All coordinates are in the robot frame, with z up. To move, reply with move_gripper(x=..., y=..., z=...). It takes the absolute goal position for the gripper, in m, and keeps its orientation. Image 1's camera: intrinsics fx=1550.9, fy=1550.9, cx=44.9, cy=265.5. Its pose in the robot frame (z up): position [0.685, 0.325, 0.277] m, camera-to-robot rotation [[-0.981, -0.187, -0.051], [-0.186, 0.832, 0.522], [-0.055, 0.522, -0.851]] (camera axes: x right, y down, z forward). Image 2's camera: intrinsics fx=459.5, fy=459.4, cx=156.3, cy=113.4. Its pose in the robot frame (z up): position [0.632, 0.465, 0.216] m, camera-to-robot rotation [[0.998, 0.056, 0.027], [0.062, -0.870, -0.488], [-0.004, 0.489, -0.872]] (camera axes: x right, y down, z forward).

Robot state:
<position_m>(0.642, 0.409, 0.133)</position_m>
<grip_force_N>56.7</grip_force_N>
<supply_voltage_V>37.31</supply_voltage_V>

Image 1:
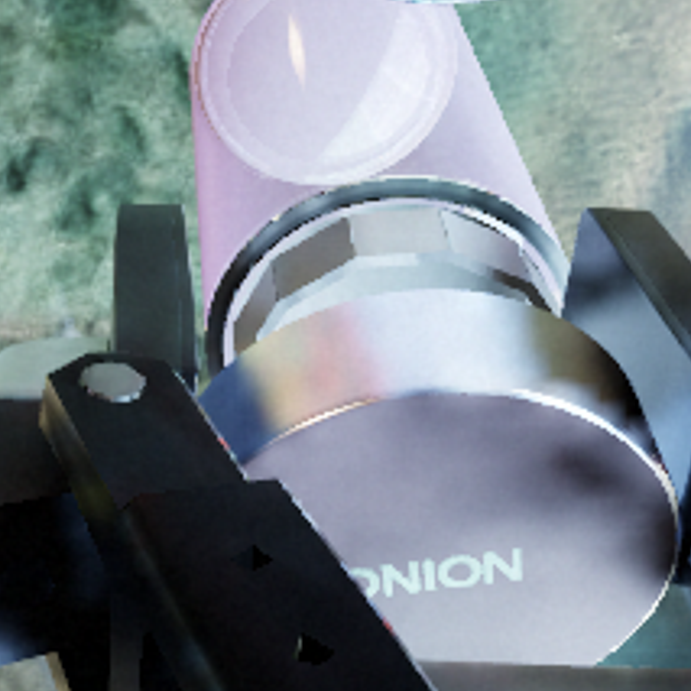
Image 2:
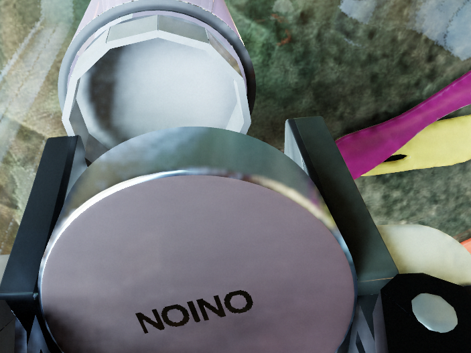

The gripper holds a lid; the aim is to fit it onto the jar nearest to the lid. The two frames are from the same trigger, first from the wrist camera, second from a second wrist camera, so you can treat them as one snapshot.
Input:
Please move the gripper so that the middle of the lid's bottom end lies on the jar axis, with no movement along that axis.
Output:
move_gripper(x=0.636, y=0.418, z=0.133)
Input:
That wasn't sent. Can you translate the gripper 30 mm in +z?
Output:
move_gripper(x=0.642, y=0.409, z=0.163)
